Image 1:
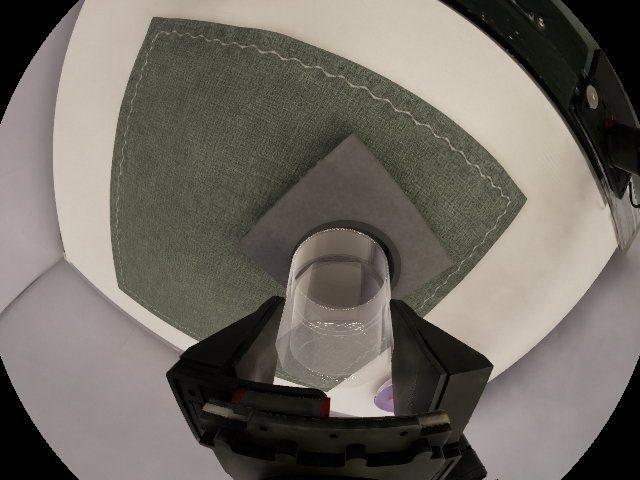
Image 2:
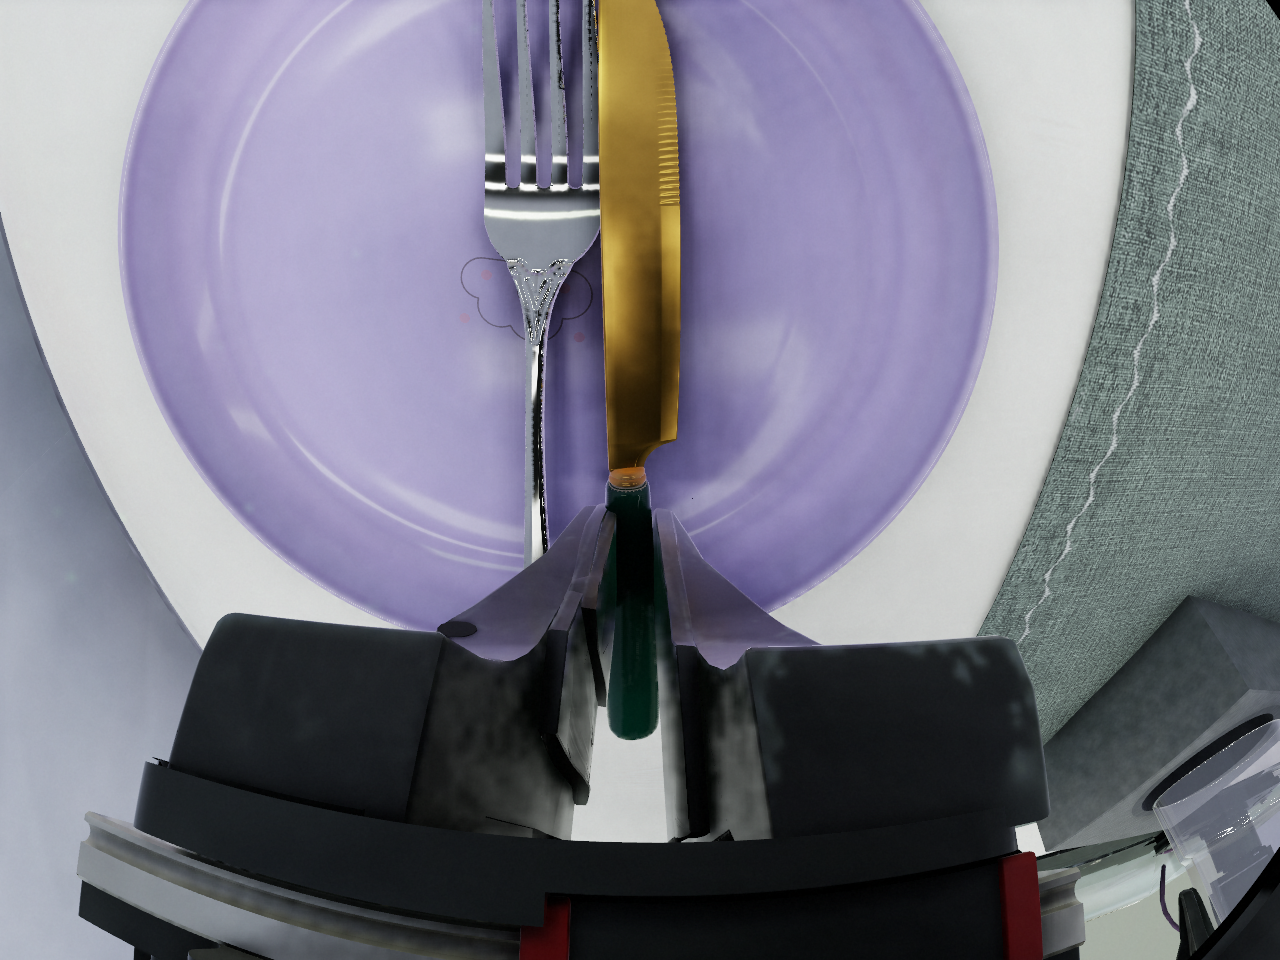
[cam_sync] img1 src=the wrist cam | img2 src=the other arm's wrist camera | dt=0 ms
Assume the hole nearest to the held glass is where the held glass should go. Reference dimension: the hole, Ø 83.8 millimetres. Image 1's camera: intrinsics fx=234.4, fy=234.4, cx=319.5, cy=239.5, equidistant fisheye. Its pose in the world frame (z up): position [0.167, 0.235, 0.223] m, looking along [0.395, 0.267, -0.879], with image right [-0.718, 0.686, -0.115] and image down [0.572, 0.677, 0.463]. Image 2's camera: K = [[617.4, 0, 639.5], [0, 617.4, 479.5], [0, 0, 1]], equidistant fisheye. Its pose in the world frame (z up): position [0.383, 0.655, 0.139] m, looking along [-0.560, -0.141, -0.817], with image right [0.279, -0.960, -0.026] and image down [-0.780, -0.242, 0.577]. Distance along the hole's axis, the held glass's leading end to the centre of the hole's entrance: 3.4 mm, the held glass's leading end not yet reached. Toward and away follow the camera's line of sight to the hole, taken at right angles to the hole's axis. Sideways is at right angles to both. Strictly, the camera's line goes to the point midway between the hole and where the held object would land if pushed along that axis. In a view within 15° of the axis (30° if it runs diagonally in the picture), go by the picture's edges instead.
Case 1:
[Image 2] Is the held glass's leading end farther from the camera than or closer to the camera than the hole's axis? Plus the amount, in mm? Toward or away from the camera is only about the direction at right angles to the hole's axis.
Farther, 1.9 mm

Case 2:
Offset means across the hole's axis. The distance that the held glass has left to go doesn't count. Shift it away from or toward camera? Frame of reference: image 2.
Toward

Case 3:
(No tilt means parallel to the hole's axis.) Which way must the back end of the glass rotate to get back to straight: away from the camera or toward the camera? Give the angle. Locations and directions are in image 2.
Toward the camera, 3°

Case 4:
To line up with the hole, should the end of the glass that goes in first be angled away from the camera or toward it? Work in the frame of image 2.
away

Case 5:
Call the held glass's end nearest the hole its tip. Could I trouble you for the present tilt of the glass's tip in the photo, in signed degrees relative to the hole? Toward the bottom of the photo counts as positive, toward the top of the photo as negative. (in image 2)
-2°

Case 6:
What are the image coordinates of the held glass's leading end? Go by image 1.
(339,273)

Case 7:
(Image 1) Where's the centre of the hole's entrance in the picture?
(345,271)

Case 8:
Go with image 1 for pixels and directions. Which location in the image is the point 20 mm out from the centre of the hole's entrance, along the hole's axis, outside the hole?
(345,286)

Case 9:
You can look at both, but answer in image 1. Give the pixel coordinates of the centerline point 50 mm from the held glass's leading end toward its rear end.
(337,313)

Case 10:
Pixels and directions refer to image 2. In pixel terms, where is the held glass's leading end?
(1219,766)

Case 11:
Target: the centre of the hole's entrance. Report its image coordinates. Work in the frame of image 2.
(1209,766)

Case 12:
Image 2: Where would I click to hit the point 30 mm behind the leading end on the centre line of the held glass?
(1240,816)

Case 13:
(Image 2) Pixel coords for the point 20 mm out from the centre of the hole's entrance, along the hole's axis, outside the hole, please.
(1224,797)

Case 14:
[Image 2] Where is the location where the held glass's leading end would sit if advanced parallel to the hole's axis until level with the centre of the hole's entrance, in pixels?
(1216,761)

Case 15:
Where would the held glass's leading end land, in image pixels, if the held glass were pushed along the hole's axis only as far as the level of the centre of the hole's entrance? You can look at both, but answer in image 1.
(339,271)

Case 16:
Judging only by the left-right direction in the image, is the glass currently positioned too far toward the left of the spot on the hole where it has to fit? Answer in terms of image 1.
Yes

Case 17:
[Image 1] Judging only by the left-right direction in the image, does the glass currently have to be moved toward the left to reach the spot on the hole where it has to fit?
No
